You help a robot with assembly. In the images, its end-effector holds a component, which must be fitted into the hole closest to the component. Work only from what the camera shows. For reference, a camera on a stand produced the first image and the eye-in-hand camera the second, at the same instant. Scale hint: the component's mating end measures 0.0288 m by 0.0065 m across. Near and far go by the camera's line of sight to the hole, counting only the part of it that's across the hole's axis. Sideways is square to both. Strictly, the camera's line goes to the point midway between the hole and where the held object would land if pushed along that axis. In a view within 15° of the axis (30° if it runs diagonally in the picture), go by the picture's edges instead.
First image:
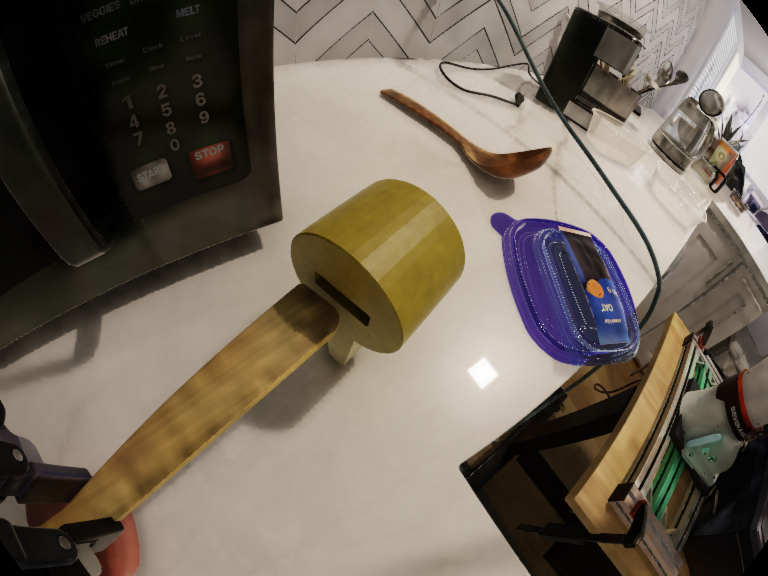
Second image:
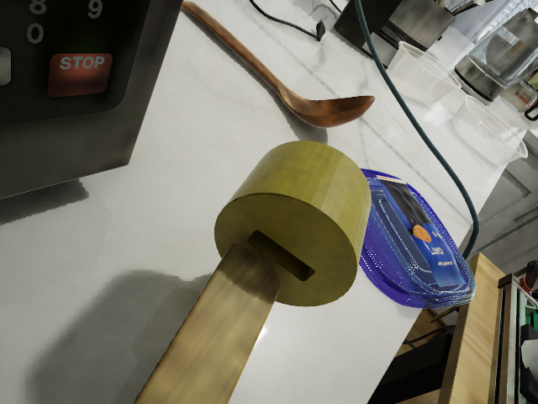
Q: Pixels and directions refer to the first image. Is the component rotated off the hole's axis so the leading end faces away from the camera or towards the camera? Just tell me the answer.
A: Away
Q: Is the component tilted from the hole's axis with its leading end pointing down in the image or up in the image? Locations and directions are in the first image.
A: Down
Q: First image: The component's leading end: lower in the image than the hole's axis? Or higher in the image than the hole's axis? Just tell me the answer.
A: Higher
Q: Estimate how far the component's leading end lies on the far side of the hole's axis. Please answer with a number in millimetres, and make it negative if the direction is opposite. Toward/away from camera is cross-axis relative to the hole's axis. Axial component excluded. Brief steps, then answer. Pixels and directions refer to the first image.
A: The first image: leading end at [326, 301], hole at [340, 298]
The second image: leading end at [259, 260], hole at [280, 256]
Let g be the gap along the axis, d the offset away from the first image's camera, and s the offset downward in the first image
s ≈ -3.4 mm
In the first image it looks 6.0 mm out along the axis: 0.93 g + 0.38 d = 6.0
In the second image it looks -8.0 mm across the axis (right is positive): -0.56 d + 0.83 s = -8.0
Solving: g = 2.7 mm, d = 9.2 mm
Answer: +9.2
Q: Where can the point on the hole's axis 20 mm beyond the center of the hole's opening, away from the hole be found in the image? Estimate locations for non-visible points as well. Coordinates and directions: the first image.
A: [308, 328]
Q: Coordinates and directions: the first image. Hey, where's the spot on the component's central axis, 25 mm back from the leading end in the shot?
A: [285, 335]
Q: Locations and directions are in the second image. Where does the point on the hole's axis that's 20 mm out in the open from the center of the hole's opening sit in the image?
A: [265, 289]
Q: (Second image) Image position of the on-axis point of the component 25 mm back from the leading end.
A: [236, 300]
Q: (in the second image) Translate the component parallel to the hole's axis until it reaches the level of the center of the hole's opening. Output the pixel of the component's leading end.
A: [261, 256]
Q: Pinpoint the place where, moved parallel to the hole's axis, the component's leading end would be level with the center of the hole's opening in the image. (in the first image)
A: [330, 298]
